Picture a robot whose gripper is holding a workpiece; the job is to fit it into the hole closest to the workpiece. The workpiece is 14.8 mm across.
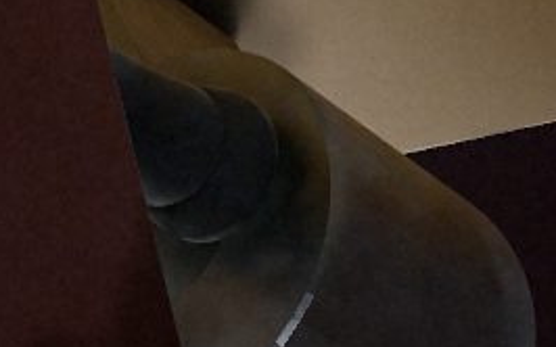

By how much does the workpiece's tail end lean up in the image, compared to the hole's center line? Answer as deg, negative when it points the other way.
-3
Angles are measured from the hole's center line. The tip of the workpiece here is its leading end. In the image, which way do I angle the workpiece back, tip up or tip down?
Tip down
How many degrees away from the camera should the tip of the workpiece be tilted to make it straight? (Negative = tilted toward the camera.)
-4°
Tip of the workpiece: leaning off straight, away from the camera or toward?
Away
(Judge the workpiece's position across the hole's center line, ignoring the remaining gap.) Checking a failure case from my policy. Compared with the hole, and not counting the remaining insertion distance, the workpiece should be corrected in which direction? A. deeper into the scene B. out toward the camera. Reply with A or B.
A
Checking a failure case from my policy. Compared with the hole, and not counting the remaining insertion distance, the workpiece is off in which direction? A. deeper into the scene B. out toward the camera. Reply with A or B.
B
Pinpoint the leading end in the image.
(224, 173)
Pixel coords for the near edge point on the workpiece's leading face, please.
(275, 201)
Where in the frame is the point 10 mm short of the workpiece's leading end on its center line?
(159, 139)
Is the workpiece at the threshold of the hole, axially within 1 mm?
yes
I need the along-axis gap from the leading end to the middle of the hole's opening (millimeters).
0.0 mm
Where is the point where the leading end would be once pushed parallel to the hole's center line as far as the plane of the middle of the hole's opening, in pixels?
(225, 174)
